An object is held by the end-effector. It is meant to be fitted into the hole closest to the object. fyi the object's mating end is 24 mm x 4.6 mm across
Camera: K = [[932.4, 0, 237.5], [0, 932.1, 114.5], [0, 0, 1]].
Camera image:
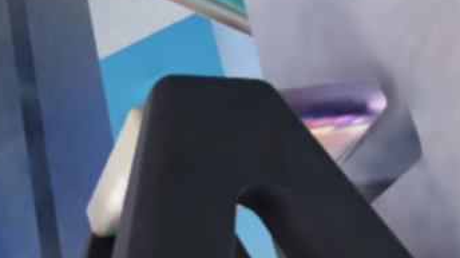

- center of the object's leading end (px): [343, 139]
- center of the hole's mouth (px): [368, 172]
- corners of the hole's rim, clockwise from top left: [406, 98], [424, 155], [335, 235], [322, 185]
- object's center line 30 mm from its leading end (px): [136, 173]
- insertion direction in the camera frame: [0.93, -0.04, 0.37]
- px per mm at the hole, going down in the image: 7.4
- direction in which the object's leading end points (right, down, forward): [0.87, -0.12, 0.47]
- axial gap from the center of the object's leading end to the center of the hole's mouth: 3.5 mm
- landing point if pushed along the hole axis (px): [366, 138]

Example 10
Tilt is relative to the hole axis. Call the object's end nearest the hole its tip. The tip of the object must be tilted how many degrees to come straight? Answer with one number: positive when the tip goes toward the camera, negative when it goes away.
+6°

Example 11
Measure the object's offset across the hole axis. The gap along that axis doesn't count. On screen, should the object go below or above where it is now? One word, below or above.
below

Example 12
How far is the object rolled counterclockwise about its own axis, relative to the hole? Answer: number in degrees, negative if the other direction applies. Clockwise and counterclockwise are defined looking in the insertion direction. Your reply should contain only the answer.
+6

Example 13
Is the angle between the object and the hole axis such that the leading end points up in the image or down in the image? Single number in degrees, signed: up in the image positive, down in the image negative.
+5

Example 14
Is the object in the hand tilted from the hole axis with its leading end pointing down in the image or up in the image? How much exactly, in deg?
up, 5°
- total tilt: 8°
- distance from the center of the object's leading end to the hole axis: 4.6 mm
